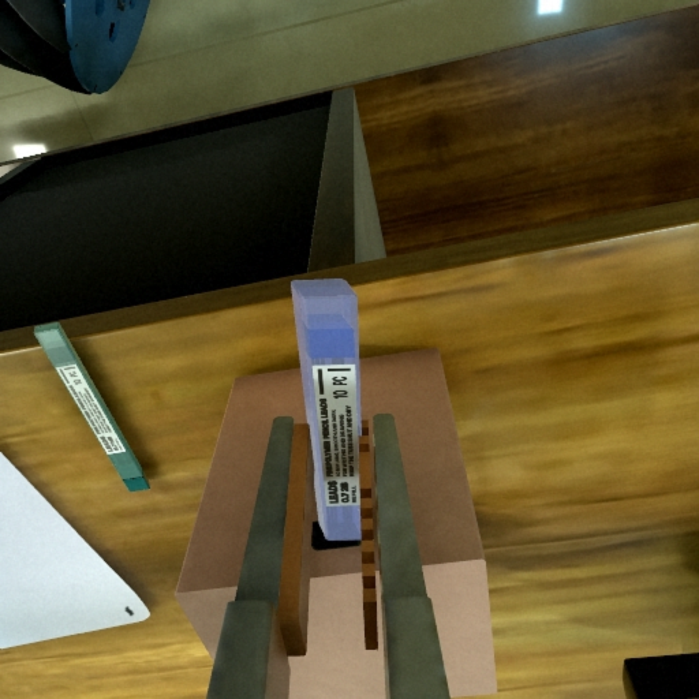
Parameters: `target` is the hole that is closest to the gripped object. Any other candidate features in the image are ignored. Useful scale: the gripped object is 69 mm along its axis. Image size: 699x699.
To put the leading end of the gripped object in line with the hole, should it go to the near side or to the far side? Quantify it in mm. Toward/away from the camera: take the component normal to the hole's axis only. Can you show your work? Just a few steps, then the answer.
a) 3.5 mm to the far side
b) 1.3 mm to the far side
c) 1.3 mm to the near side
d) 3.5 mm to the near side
Leading end at [341, 530], hole at [332, 533]
Gap along the axis ≈ 4.2 mm
Pushed straight in, it lands at [344, 542]
Its miss has a component of 11.8 px to the near side
Scale that way ≈ 3.36 px/mm
Offset = 11.8 / 3.36 = 3.5 mm
Answer: a
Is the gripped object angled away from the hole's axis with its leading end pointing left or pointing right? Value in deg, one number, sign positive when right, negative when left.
-7
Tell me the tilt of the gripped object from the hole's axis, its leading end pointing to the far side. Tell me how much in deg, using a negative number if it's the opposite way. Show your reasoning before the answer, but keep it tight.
Leading end at [341, 530]
50 mm back along its center line: [329, 373]
If it were straight, that would be at [290, 358]
The difference has a component of 22.5 px to the near side
At about 3.09 px/mm, that's 22.5 / 3.09 = 7.3 mm
Its rear end leans asin(7.3 / 50) = 8° that way, so its leading end points to the far side
Answer: 8
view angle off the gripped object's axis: 32 degrees
